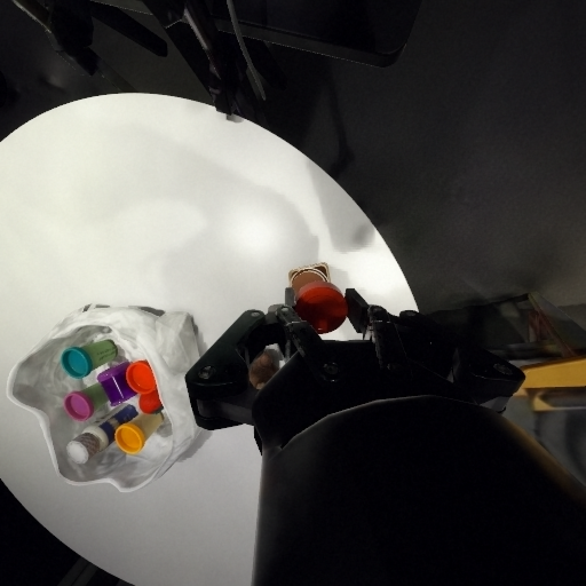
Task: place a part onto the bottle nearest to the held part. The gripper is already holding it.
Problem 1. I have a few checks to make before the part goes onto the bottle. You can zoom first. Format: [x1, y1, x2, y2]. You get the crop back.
[280, 240, 400, 360]
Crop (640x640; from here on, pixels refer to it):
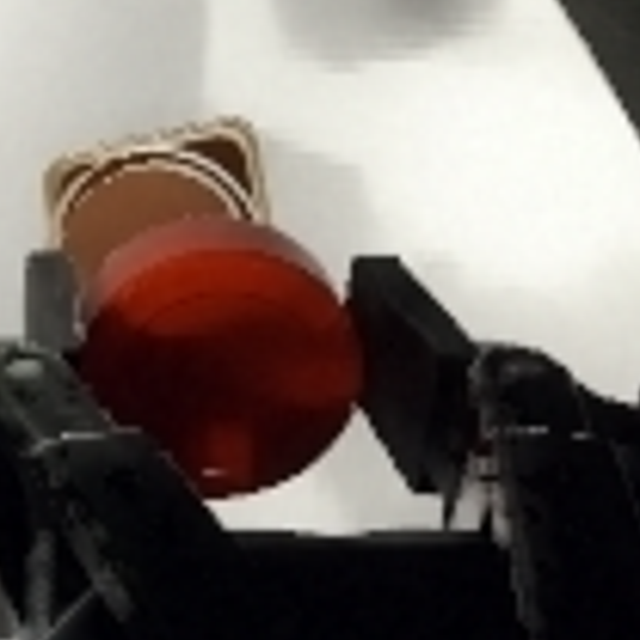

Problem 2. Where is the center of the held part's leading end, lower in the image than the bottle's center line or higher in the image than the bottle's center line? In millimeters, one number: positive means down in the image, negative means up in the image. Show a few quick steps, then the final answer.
Leading end at (208, 340), bottle at (152, 260)
Gap along the axis ≈ 11.6 mm
Pushed straight on, it lands at (210, 326)
Its miss has a component of 64.3 px down in the image
Scale that way ≈ 5.59 px/mm
Offset = 64.3 / 5.59 = 11.5 mm
Answer: 11.5

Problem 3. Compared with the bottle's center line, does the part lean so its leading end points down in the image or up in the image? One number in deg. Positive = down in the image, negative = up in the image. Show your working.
Leading end at (208, 340)
10 mm back along its center line: (217, 369)
If it were straight, that would be at (206, 354)
The difference has a component of 16.2 px down in the image
At about 6.22 px/mm, that's 16.2 / 6.22 = 2.6 mm
Its back end leans asin(2.6 / 10) = 15° that way, so its leading end points up in the image
Answer: -15

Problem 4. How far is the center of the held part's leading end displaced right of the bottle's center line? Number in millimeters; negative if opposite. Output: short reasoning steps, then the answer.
Leading end at (208, 340), bottle at (152, 260)
Gap along the axis ≈ 11.6 mm
Pushed straight on, it lands at (210, 326)
Its miss has a component of 59.0 px right
Scale that way ≈ 5.76 px/mm
Offset = 59.0 / 5.76 = 10.2 mm
Answer: 10.2

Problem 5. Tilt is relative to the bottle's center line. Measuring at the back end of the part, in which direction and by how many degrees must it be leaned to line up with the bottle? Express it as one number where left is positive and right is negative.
+9°
